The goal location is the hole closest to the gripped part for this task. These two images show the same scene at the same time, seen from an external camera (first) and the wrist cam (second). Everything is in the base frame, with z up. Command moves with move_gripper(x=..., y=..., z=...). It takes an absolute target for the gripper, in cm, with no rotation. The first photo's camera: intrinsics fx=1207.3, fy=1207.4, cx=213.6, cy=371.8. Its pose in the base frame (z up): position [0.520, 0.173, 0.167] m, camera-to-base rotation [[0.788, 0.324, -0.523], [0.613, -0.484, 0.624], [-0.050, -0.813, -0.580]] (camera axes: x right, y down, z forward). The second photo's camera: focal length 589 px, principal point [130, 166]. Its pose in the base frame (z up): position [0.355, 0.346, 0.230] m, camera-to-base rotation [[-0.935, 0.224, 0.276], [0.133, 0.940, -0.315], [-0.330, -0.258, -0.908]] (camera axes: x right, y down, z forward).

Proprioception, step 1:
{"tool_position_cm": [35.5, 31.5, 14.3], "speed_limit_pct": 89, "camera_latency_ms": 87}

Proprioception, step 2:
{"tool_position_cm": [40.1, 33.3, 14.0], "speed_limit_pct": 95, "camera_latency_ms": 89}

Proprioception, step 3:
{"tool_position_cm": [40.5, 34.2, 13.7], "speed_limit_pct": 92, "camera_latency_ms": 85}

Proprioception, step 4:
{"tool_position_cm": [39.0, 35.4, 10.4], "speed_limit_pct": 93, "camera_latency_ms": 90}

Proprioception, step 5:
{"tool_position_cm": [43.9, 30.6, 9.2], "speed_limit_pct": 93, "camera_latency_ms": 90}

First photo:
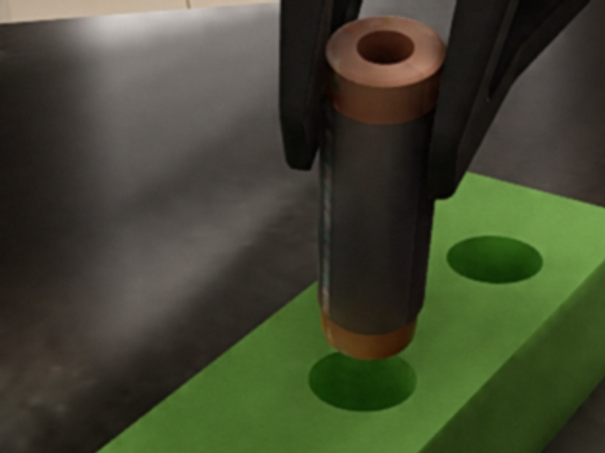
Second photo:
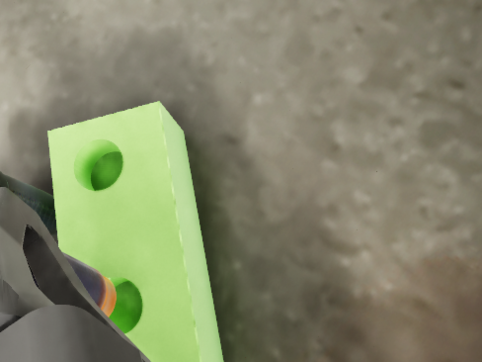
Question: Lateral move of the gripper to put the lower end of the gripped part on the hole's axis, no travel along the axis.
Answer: move_gripper(x=43.7, y=30.7, z=9.2)
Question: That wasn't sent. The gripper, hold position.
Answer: move_gripper(x=43.9, y=30.6, z=9.2)
